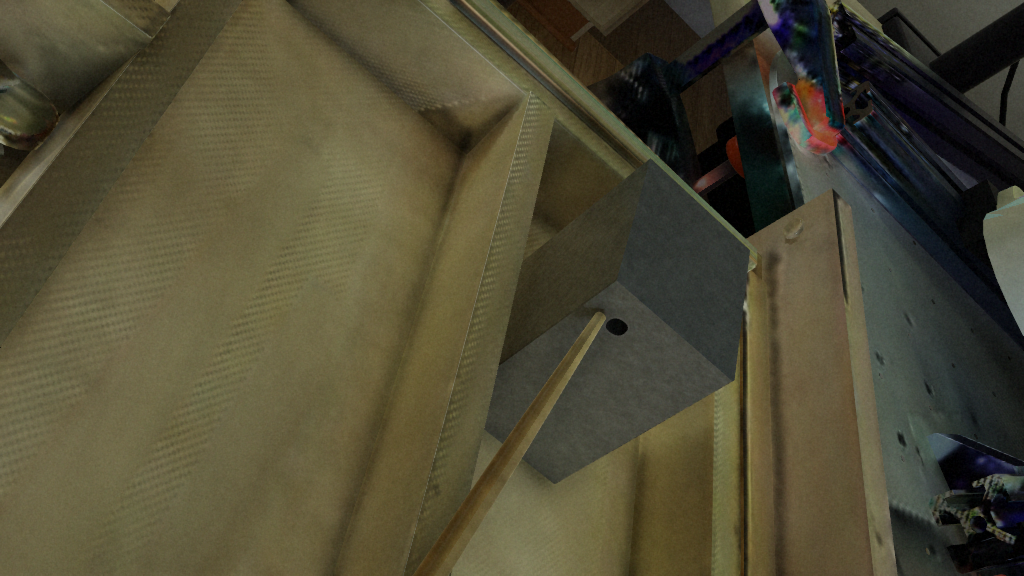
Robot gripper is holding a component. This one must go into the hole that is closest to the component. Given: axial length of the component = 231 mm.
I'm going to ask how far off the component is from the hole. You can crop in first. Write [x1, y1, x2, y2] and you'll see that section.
[550, 260, 700, 410]
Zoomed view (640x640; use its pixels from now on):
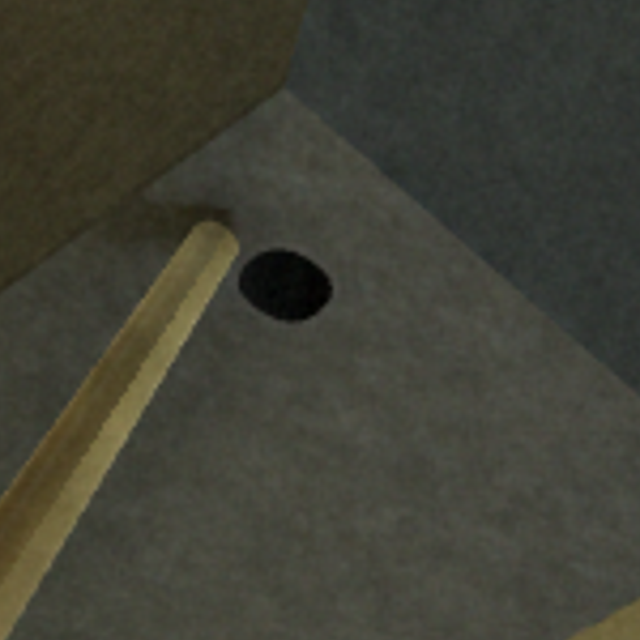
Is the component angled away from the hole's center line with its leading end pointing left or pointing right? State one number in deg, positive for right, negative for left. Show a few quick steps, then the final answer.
Leading end at (215, 241)
10 mm back along its center line: (143, 350)
If it were straight, that would be at (182, 355)
The difference has a component of 39.0 px left
At about 18.11 px/mm, that's 39.0 / 18.11 = 2.2 mm
Its rear end leans asin(2.2 / 10) = 13° that way, so its leading end points right
So: 13
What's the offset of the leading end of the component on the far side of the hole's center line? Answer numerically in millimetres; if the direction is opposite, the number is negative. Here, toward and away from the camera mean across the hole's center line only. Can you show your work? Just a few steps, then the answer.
Leading end at (215, 241), hole at (285, 285)
Gap along the axis ≈ 1.5 mm
Pushed straight in, it lands at (219, 224)
Its miss has a component of 41.5 px towards the camera
Scale that way ≈ 13.11 px/mm
Offset = 41.5 / 13.11 = 3.2 mm
So: -3.2
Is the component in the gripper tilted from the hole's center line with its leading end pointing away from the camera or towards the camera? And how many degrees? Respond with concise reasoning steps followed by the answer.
If it were straight, the component would be seen about 41° from end-on
It's seen about 46° from end-on
Its rear end leans 46 - 41 = 5° away from the camera, so its leading end points towards the camera
So: 5° towards
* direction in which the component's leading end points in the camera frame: [0.46, -0.59, 0.67]
